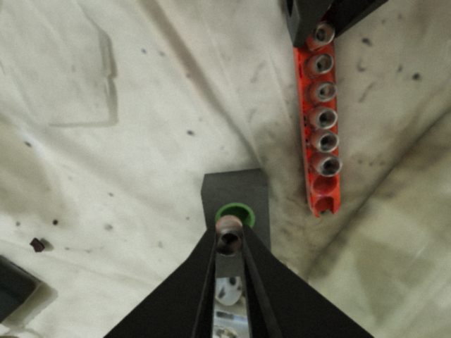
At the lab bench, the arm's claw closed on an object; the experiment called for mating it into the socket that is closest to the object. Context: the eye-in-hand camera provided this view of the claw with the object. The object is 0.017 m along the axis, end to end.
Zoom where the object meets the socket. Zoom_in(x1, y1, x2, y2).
zoom_in(170, 160, 270, 260)
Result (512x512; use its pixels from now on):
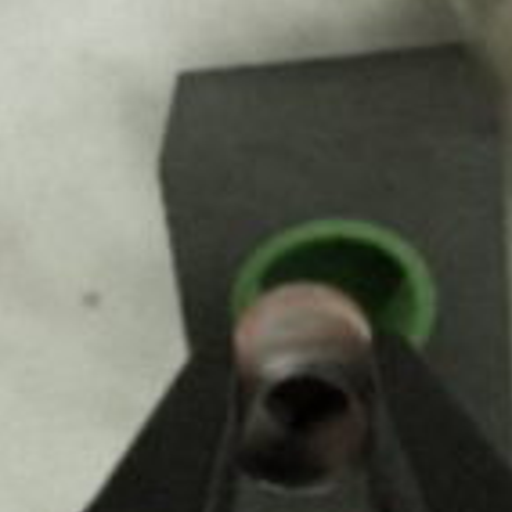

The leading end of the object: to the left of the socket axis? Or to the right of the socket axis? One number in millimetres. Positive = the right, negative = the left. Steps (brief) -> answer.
Leading end at [303, 345], socket at [333, 307]
Gap along the axis ≈ 10.3 mm
Pushed straight in, it lands at [301, 290]
Its miss has a component of 30.4 px to the left
Scale that way ≈ 9.14 px/mm
Offset = 30.4 / 9.14 = 3.3 mm
So: -3.3

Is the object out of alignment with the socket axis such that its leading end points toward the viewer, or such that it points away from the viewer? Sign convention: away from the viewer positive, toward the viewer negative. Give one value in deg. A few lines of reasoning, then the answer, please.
If it were straight, the object would be seen about 35° from end-on
It's seen about 24° from end-on
Its tail end leans 35 - 24 = 11° toward the viewer, so its leading end points away from the viewer
So: 11

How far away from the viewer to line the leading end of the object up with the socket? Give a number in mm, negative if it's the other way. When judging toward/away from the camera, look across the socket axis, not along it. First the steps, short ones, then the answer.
Leading end at [303, 345], socket at [333, 307]
Gap along the axis ≈ 10.3 mm
Pushed straight in, it lands at [301, 290]
Its miss has a component of 18.3 px toward the viewer
Scale that way ≈ 7.89 px/mm
Offset = 18.3 / 7.89 = 2.3 mm
So: 2.3
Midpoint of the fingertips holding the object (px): [302, 385]
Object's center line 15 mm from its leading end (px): [307, 417]
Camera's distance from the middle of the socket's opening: 13.4 cm
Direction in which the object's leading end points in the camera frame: [-0.01, -0.17, 0.98]
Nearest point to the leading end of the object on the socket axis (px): [337, 363]
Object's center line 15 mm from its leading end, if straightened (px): [306, 444]
